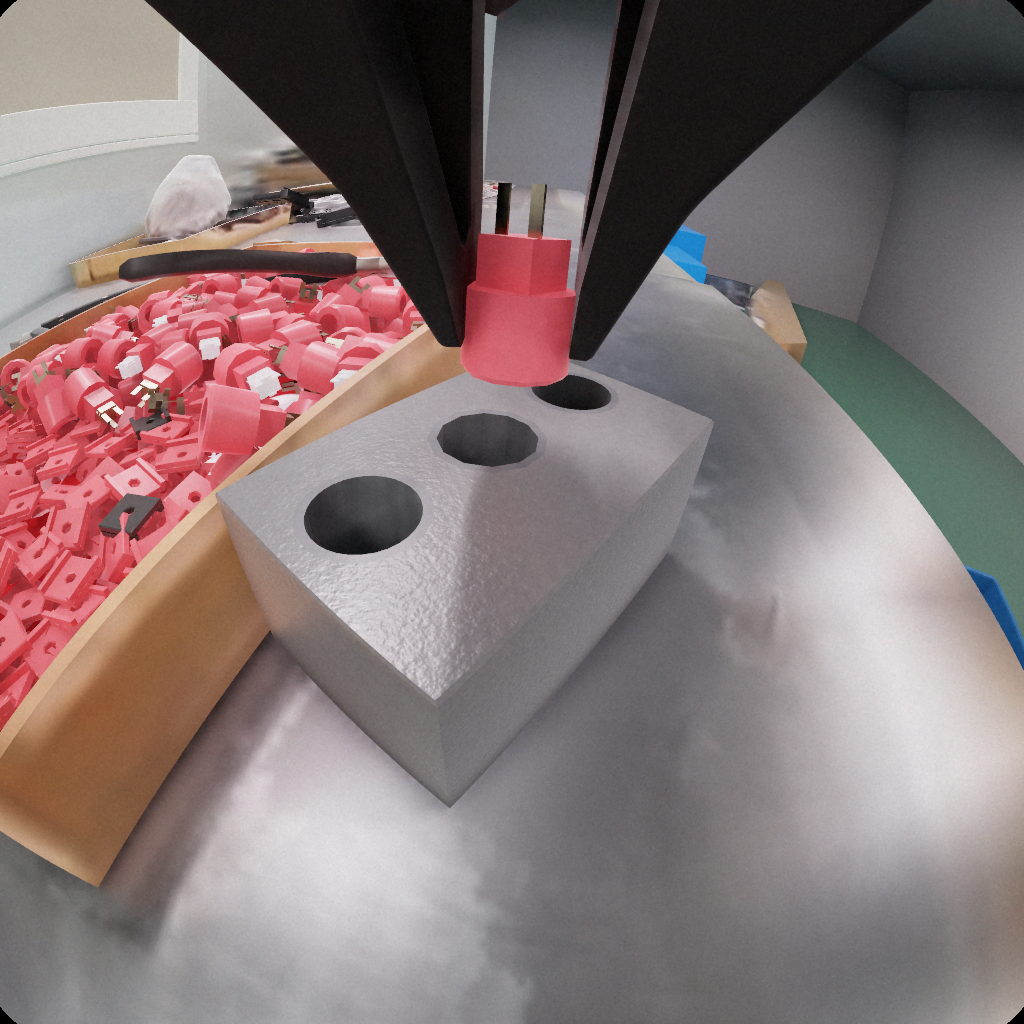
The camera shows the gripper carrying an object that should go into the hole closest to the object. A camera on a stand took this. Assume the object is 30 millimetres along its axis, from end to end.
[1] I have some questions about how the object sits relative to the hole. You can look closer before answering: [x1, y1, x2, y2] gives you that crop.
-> [300, 30, 810, 540]
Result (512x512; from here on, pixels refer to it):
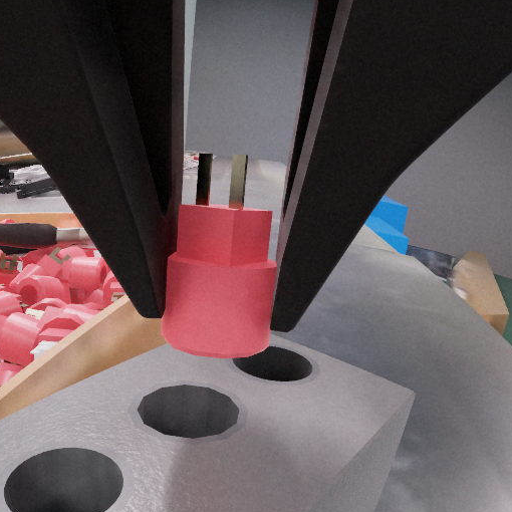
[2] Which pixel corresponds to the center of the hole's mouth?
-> (188, 409)
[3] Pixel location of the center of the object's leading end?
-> (215, 340)
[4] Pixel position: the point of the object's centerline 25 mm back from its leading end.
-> (228, 184)
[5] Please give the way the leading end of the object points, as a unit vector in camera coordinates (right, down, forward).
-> [-0.07, 0.82, 0.57]
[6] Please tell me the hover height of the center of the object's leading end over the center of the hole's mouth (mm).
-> 14.1 mm
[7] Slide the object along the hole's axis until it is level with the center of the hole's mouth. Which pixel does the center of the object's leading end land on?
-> (209, 414)
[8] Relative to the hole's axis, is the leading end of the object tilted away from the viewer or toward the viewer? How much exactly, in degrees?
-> toward, 5 deg
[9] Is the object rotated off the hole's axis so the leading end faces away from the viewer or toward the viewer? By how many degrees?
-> toward, 5 deg
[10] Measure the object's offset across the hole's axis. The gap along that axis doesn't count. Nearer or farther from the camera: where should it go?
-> farther
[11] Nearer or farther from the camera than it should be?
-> nearer
